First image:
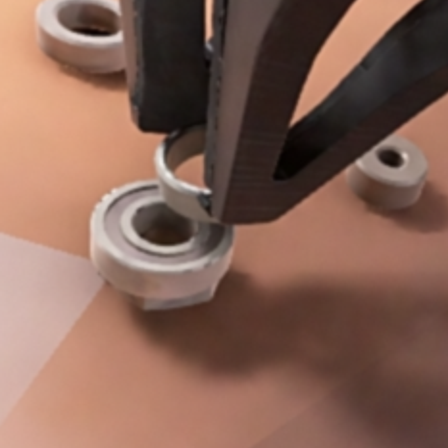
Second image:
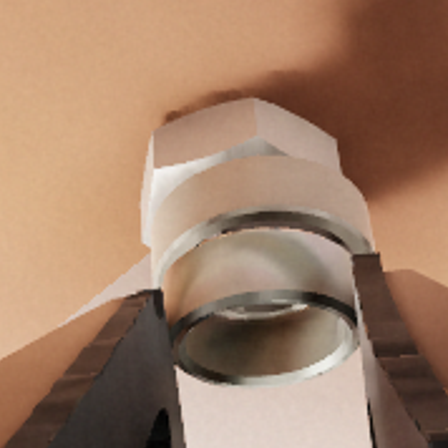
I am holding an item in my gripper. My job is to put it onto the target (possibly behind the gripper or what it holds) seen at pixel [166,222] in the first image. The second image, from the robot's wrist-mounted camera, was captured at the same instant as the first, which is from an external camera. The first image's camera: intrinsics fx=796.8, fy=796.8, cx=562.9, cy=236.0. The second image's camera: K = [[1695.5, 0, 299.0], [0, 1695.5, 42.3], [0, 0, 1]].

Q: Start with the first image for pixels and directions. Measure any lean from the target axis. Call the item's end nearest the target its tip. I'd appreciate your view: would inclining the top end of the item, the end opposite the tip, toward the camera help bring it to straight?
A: No
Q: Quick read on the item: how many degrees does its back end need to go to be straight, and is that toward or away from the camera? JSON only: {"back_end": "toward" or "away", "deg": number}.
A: {"back_end": "away", "deg": 5}
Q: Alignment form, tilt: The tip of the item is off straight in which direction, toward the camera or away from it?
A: The tip is off straight by 5° away from the camera.
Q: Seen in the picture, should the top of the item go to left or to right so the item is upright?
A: right
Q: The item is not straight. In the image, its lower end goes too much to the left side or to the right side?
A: right
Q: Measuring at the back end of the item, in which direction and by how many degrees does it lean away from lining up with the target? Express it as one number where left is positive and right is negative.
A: +8°
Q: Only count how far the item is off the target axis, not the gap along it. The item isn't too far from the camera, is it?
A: Yes, it is.
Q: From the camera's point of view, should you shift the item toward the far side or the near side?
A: The near side
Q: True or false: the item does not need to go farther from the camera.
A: True
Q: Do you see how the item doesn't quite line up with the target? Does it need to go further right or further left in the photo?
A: It needs to go further left.
